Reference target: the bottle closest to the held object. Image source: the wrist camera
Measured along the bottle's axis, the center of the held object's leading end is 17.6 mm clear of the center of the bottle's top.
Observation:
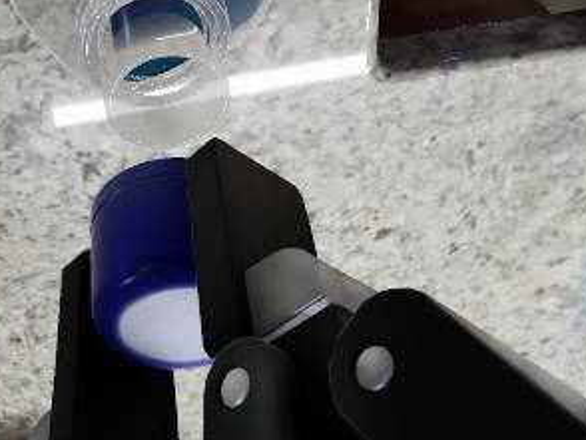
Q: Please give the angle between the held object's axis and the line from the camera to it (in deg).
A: 49
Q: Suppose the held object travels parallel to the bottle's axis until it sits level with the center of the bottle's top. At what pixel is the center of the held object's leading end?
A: x=159, y=152
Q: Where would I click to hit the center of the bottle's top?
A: x=167, y=101
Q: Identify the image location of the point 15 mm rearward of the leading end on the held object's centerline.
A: x=179, y=283
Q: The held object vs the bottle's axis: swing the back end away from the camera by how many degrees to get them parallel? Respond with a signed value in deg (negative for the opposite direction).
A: -1
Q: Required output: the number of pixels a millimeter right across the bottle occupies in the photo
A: 5.1
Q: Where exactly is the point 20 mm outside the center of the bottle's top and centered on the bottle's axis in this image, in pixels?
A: x=183, y=171
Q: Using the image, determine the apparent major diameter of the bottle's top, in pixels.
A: 129
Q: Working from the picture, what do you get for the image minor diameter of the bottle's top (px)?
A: 99
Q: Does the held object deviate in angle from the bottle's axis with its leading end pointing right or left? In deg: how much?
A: 4° right
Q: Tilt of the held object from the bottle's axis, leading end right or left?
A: Right
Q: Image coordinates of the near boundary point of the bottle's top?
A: x=157, y=49
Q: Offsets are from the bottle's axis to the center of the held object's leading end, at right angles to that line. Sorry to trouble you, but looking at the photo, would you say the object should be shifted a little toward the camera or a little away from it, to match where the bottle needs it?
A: toward
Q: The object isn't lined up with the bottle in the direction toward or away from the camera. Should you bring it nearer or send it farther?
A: Nearer
